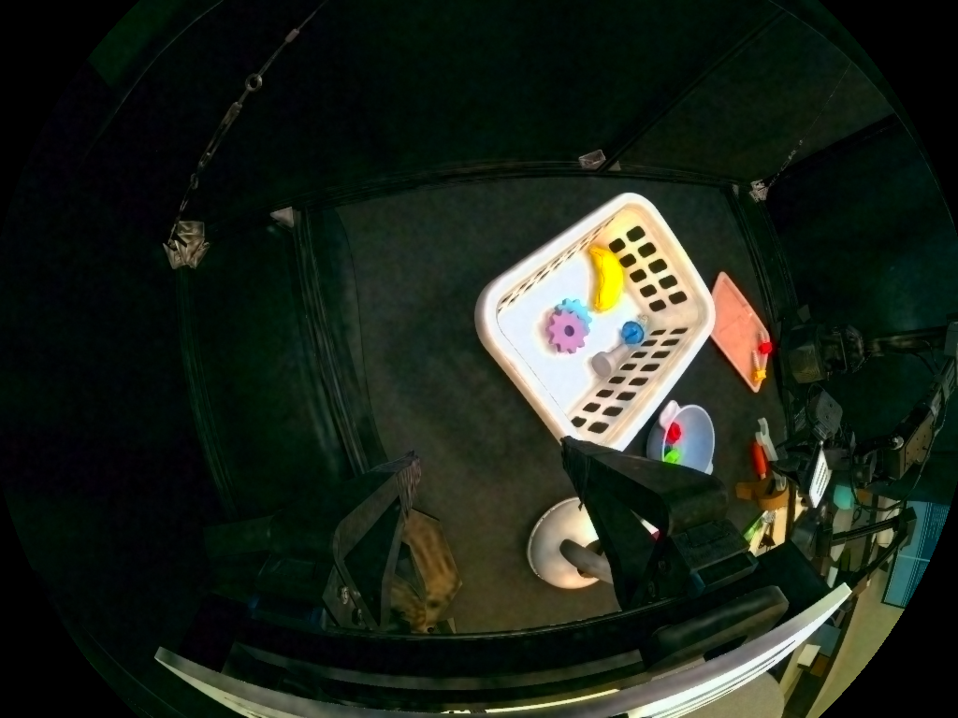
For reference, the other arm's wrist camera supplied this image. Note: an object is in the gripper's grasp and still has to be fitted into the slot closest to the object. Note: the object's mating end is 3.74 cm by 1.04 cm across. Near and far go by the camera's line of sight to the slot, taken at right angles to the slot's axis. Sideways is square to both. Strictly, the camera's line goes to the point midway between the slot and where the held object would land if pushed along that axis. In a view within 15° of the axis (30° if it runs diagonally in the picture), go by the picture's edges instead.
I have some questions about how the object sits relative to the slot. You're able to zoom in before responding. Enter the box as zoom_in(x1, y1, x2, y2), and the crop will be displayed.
zoom_in(710, 400, 820, 510)
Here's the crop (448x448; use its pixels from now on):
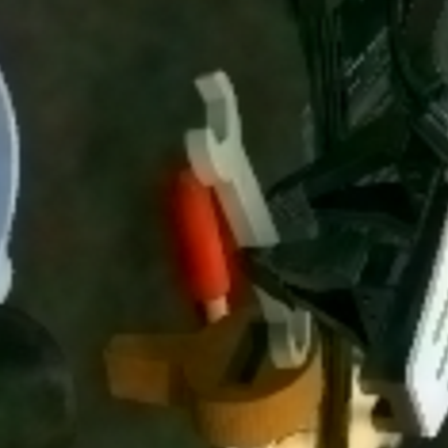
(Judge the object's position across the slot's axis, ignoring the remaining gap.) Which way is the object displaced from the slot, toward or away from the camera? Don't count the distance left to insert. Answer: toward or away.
toward
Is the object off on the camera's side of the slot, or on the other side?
the camera's side
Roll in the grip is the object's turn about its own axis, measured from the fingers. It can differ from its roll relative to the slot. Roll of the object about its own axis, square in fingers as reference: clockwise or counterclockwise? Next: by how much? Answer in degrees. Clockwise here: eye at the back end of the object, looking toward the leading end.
counterclockwise, 15°
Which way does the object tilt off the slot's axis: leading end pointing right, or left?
right
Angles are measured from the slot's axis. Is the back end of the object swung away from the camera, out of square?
No
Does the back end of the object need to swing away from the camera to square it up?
Yes
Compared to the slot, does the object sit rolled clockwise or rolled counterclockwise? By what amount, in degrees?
counterclockwise, 6°
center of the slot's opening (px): [250, 351]
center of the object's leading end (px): [298, 347]
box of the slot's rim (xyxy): [221, 321, 278, 383]
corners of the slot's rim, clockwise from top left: [250, 321], [278, 322], [250, 383], [221, 381]
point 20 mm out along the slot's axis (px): [246, 318]
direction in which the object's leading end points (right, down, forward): [0.67, 0.74, 0.07]
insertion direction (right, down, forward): [0.45, 0.89, 0.03]
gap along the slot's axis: 7.1 mm
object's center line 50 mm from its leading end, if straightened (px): [288, 258]
